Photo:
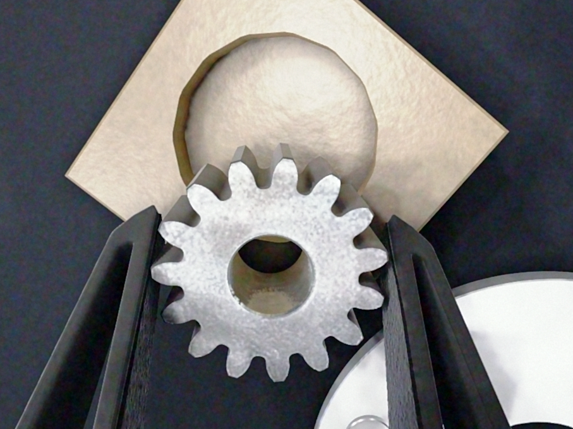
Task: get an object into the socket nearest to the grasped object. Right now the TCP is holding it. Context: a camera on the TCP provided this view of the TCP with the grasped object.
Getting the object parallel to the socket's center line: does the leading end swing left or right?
right
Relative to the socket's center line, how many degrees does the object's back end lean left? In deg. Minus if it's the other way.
-7
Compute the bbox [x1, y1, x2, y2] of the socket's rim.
[172, 31, 377, 240]
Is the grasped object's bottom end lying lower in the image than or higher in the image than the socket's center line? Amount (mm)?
lower, 20.8 mm
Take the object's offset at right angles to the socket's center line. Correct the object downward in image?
No
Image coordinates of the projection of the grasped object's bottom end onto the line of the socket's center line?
[272, 143]
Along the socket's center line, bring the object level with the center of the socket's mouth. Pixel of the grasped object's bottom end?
[272, 235]
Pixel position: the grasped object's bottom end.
[270, 240]
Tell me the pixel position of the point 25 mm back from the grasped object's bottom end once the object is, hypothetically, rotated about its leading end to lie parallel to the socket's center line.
[253, 274]
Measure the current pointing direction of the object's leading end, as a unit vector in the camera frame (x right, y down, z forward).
[-0.05, -0.30, 0.95]
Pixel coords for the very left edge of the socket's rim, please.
[172, 141]
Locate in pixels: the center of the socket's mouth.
[274, 141]
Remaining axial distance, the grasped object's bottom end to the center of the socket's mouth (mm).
Hard to tell when looking along the axis: roughly 0 to 11 mm. A side view would settle it.
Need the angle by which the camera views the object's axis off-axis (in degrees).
15°
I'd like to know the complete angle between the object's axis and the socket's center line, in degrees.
7°
